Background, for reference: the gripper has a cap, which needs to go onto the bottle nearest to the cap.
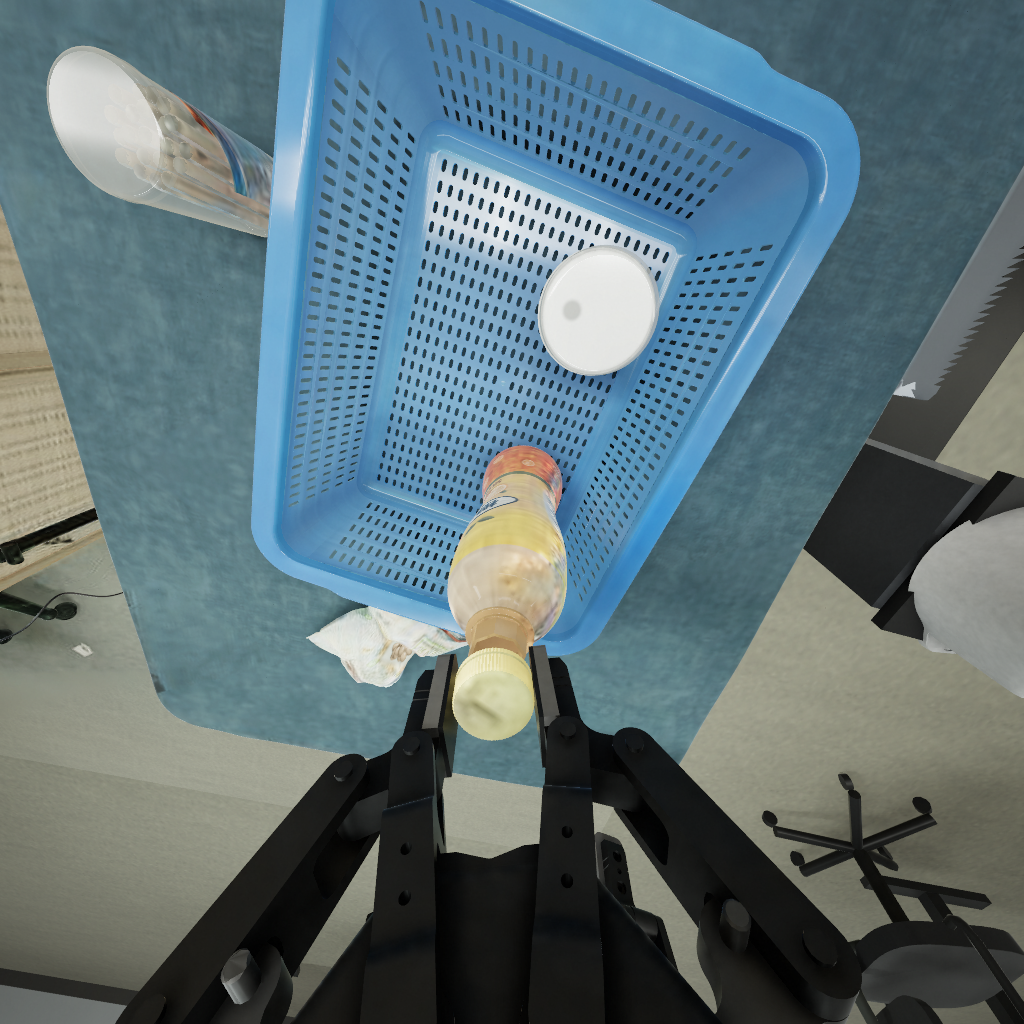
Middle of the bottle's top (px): (496, 656)
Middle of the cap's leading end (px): (494, 682)
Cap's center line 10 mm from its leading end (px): (494, 699)
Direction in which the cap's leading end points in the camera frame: [-0.04, -0.20, 0.98]
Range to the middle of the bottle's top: 18.2 cm
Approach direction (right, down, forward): [0.06, -0.43, 0.90]
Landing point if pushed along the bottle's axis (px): (498, 653)
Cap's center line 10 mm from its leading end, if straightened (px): (491, 704)
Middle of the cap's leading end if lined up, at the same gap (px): (492, 685)
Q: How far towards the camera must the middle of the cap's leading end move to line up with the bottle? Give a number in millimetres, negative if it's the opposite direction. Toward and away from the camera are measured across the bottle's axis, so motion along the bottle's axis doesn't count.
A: -1.8
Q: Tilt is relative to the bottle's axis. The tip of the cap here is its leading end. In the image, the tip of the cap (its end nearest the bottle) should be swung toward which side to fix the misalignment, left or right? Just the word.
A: right
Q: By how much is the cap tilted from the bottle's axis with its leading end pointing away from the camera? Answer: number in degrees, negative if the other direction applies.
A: 14.4
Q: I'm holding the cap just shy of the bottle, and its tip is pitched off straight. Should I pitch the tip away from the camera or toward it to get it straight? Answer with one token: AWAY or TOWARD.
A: TOWARD
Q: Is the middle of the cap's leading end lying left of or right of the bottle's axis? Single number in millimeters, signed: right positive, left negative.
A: 0.4
